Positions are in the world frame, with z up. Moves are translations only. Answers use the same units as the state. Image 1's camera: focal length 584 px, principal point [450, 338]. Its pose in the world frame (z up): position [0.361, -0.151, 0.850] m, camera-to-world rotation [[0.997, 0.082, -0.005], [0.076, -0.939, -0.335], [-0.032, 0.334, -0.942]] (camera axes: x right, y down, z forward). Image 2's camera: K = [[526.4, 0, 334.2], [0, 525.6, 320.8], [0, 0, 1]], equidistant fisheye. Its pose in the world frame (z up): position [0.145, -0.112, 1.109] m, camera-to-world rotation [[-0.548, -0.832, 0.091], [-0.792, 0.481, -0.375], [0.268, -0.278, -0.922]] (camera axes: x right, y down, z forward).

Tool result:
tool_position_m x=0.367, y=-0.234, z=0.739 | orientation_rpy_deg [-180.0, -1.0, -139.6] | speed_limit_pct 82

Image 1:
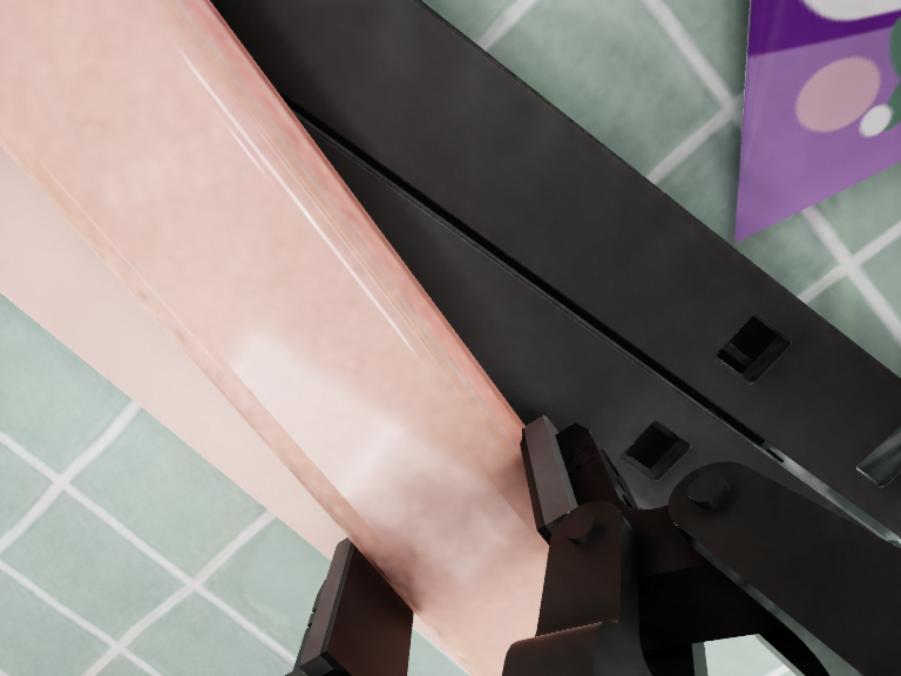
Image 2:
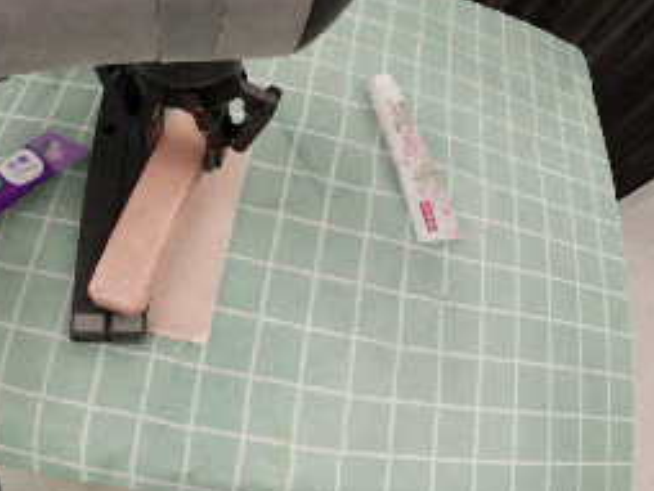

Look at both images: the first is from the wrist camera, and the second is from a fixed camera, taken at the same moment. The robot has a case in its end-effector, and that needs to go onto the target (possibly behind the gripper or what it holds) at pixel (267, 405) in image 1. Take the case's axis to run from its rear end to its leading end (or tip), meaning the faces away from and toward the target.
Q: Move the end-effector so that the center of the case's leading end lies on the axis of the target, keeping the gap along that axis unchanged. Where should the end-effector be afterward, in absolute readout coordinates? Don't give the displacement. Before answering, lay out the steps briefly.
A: Now at x=0.367, y=-0.234, z=0.739
Move by x=-0.024, y=-0.024, z=0.000
x: 0.367 - 0.024 = 0.343
y: -0.234 - 0.024 = -0.258
z: 0.739 + 0.000 = 0.739
So: x=0.343, y=-0.258, z=0.739
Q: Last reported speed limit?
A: 82%
